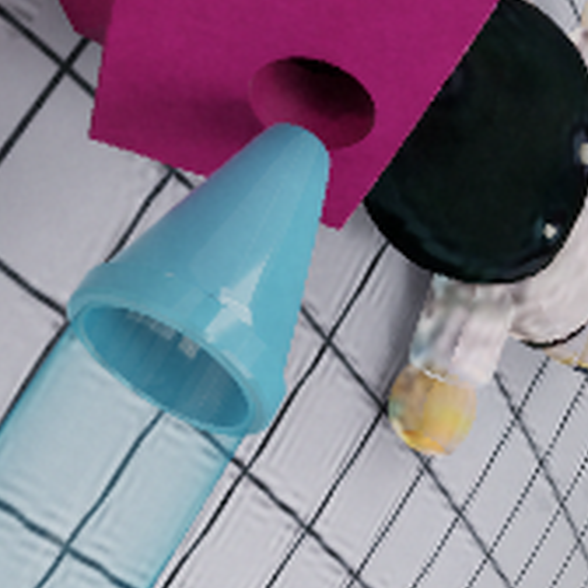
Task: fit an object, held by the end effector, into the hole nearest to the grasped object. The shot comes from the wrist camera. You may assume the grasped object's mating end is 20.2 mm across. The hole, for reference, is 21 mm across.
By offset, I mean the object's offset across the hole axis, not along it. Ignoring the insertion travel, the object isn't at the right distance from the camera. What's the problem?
It's too far from the camera.
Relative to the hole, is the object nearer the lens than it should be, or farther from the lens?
Farther
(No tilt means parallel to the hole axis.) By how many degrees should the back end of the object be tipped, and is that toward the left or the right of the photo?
14°, toward the right.
